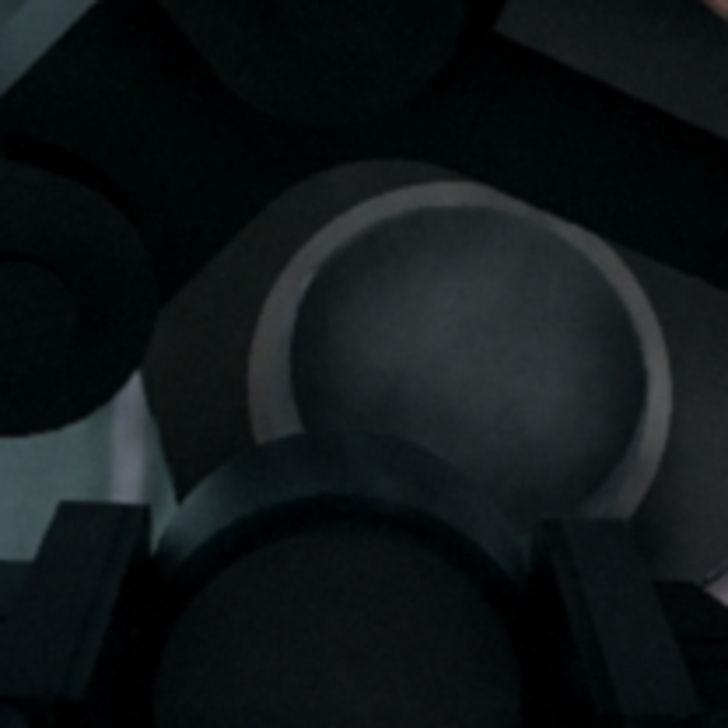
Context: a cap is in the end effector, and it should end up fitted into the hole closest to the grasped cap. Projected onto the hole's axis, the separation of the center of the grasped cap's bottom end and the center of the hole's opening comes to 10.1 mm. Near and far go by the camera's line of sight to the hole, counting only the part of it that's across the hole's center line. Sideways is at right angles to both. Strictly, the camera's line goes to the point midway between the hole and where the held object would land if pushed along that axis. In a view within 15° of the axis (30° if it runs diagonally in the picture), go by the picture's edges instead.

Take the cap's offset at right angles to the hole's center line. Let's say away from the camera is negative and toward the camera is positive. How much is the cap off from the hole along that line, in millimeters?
-17.7 mm

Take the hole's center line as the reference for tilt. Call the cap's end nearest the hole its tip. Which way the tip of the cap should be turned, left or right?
It should be turned to the right.

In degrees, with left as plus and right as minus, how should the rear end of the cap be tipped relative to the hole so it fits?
+9°

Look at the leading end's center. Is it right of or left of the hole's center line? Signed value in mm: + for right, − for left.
-2.0

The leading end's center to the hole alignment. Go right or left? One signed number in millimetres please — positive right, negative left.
2.0

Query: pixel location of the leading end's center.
(338, 613)

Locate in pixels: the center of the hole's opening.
(456, 392)

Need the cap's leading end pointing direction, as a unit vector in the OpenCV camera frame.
[-0.03, -0.18, 0.98]

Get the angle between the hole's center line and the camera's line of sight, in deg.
14 deg

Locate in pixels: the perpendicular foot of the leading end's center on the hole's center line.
(445, 421)

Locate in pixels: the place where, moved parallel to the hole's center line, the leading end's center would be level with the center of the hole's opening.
(355, 573)
